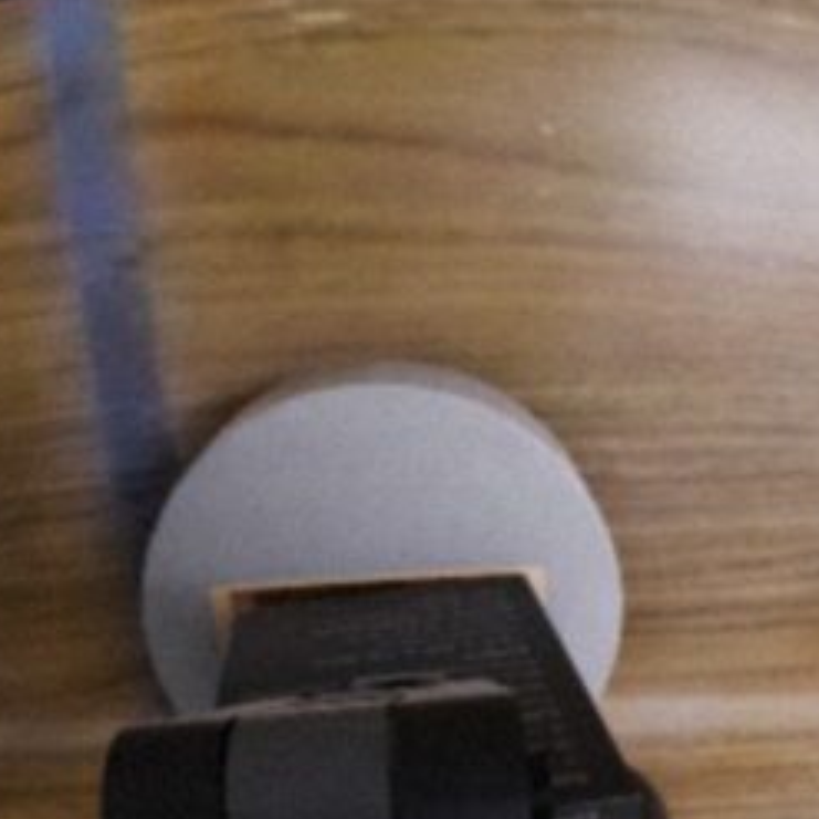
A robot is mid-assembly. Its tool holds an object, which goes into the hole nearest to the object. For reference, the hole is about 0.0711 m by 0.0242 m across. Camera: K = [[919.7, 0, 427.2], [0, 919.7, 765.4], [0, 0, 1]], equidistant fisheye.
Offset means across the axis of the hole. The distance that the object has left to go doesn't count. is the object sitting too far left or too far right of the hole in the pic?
too far right
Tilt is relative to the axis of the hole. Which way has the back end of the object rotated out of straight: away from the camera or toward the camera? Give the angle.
Toward the camera, 3°
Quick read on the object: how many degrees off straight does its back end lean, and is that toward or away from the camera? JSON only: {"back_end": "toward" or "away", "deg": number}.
{"back_end": "toward", "deg": 3}
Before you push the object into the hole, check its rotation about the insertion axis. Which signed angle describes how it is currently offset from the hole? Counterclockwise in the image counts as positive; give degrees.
+2°
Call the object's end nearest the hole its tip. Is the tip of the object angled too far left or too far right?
Too far left
